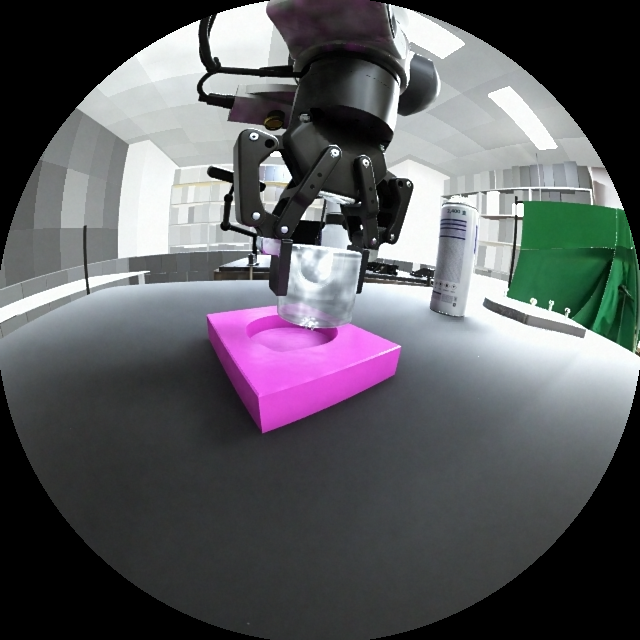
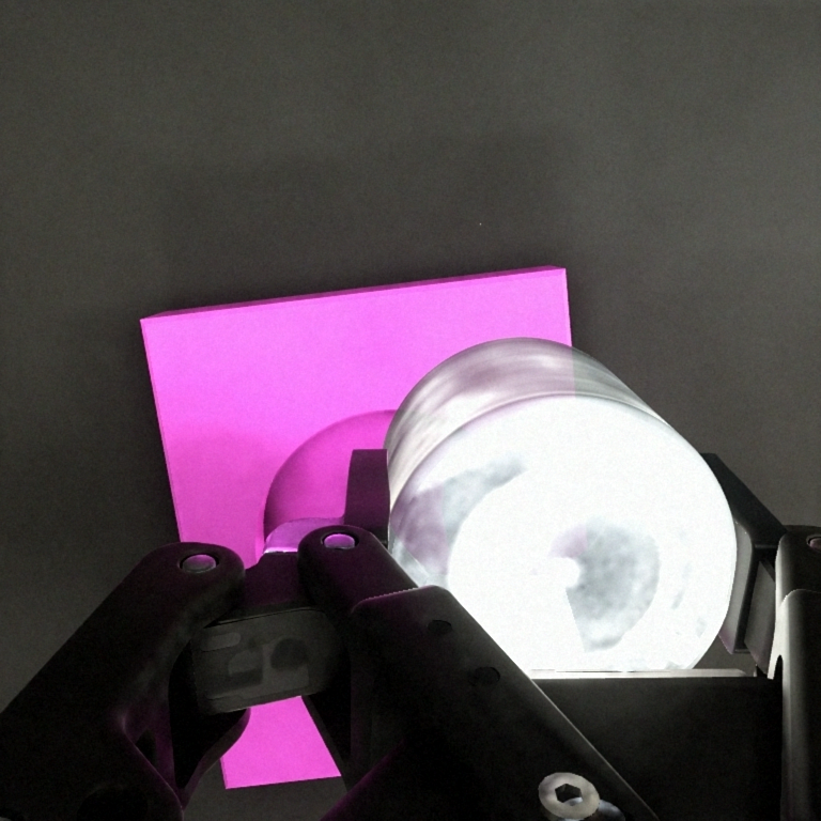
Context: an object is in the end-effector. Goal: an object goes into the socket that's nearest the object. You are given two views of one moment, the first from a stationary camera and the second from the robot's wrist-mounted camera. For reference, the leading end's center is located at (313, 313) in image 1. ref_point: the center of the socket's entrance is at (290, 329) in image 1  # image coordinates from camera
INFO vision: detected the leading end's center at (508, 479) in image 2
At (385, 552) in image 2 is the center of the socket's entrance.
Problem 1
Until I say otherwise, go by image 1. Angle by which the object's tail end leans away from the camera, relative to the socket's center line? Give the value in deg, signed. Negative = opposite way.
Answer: -2.7
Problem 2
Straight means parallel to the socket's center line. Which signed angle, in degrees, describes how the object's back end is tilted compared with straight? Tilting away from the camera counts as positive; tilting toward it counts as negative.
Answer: -2.7°
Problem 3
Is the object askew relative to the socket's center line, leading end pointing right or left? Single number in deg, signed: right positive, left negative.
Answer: -2.6
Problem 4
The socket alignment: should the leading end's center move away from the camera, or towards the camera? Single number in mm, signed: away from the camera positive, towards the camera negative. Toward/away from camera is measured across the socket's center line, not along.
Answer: -28.0
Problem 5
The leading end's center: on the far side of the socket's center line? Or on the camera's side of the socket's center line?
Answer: Far side
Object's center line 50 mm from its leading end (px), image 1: (321, 248)
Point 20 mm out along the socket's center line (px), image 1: (291, 299)
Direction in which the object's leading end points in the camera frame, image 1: [-0.12, 0.93, 0.35]
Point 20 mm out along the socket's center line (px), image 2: (383, 589)
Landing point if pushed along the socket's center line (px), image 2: (506, 475)
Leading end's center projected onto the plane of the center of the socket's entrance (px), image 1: (313, 317)
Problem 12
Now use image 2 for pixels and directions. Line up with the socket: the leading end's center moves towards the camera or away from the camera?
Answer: Away
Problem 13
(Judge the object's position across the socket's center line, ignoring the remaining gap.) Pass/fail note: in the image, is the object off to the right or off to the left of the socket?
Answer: Off to the right
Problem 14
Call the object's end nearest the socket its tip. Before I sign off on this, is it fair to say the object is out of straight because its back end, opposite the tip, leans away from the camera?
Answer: Yes
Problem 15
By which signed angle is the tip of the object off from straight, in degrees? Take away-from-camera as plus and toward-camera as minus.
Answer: -3.7°
